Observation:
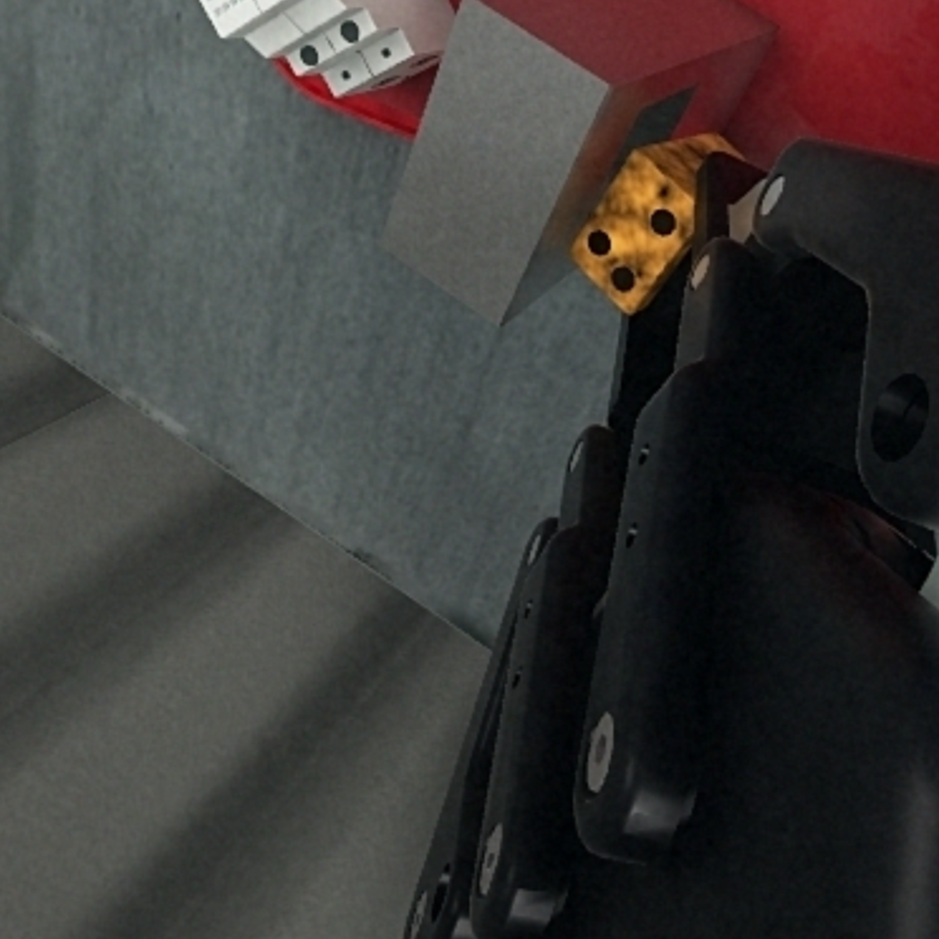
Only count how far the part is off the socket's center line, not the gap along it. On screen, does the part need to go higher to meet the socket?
Yes

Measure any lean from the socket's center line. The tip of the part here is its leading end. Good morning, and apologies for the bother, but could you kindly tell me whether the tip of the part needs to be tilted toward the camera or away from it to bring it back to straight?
Toward

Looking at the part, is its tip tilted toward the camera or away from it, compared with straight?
away

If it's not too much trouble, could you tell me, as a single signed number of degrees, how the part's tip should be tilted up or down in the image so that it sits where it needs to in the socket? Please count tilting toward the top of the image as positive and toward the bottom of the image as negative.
-10°

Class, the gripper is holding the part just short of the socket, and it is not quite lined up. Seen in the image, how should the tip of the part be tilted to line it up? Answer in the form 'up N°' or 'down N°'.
down 10°
